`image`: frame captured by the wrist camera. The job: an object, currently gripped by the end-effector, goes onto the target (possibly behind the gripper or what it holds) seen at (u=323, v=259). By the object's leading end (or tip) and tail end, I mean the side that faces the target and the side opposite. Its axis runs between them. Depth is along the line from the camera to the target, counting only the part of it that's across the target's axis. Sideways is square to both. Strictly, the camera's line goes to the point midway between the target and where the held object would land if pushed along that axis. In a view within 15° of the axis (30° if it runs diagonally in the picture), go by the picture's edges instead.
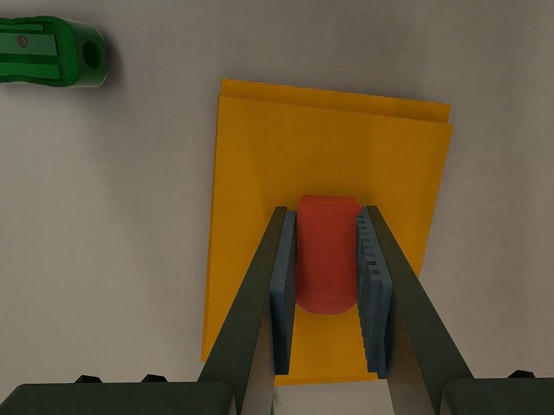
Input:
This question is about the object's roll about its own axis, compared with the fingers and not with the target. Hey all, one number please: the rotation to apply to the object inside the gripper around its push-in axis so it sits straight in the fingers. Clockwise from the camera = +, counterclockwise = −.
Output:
-3°
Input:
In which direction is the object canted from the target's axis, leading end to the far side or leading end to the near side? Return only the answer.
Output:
far side
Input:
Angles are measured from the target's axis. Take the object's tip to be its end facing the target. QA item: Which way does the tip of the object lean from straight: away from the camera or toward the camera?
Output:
The tip leans 6° away from the camera.
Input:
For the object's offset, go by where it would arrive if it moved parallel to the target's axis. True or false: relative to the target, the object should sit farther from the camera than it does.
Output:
True
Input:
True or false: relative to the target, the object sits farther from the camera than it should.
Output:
False
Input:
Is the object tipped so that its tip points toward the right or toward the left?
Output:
Its tip points toward the right.
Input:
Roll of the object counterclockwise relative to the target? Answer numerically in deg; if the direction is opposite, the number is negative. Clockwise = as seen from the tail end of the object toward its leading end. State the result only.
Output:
4
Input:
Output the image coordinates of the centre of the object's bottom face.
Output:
(325, 246)
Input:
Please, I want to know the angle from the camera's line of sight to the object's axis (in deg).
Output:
23°
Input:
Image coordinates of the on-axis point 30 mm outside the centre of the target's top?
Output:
(348, 306)
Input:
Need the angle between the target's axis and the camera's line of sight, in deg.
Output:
29°
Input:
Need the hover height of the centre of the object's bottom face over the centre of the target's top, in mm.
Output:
4.7 mm
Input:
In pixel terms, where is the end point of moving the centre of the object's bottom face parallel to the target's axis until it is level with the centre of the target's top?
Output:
(322, 240)
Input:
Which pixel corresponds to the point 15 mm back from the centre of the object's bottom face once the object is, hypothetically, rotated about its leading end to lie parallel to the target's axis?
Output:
(337, 266)
